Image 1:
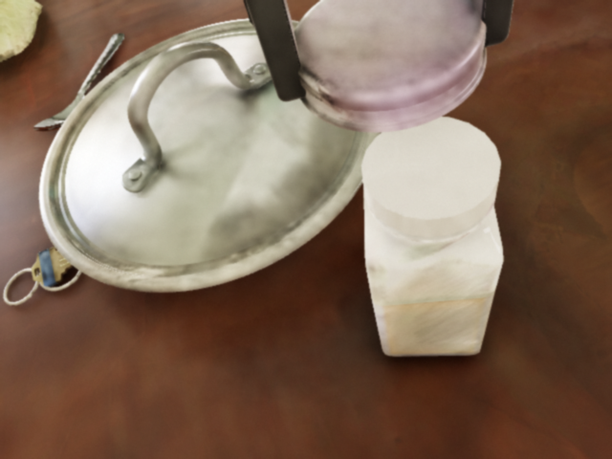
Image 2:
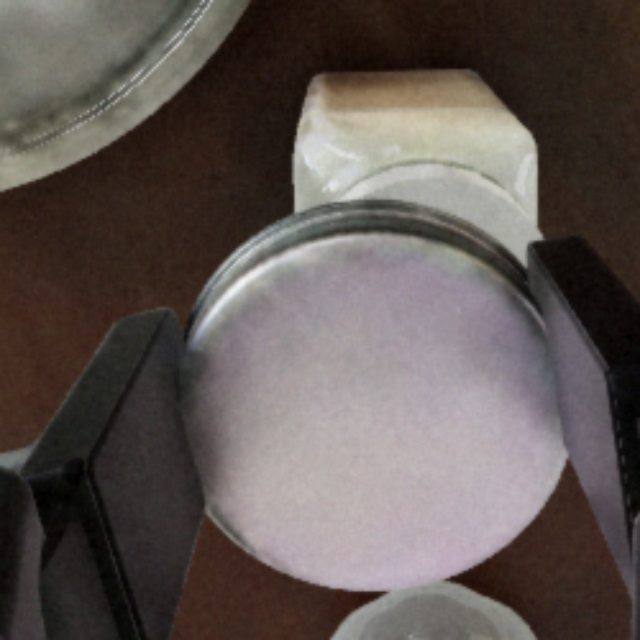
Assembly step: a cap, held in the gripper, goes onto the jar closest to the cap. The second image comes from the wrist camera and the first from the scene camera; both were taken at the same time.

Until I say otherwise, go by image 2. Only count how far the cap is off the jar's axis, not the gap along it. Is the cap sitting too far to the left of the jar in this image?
Yes
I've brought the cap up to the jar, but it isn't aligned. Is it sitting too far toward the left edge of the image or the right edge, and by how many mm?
The left edge, 9 mm
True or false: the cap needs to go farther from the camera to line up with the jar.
True
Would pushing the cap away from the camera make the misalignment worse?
No
